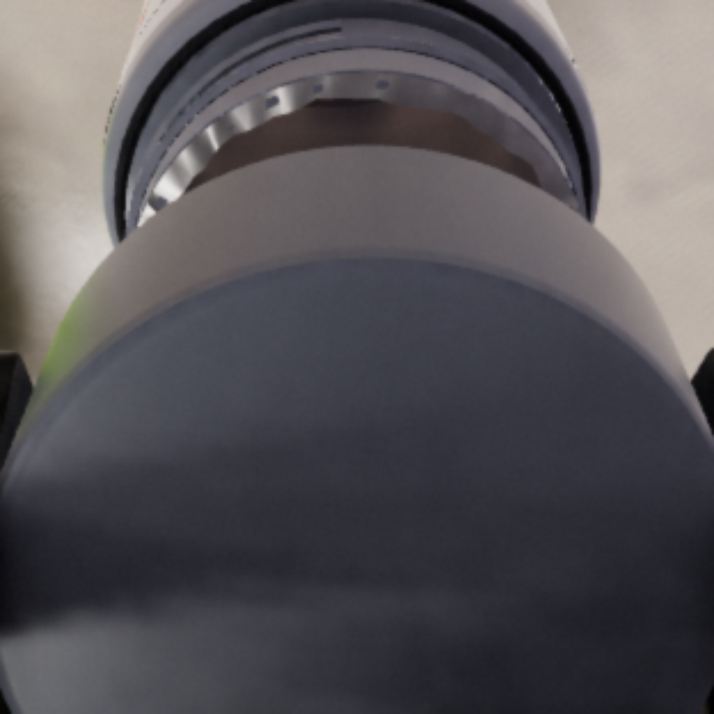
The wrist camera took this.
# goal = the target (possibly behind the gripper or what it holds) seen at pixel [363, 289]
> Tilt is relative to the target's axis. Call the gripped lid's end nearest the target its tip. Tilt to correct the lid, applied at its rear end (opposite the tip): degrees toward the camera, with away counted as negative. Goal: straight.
-3°

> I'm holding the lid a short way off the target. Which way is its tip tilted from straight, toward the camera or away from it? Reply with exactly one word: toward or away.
away

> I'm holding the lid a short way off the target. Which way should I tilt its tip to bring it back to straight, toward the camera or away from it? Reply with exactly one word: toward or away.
toward

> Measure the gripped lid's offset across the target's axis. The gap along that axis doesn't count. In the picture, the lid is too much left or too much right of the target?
Too much left

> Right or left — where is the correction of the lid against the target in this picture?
Right

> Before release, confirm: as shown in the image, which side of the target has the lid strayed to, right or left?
Left

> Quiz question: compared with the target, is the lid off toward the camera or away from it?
Away from it

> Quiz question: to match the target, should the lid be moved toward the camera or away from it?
Toward it
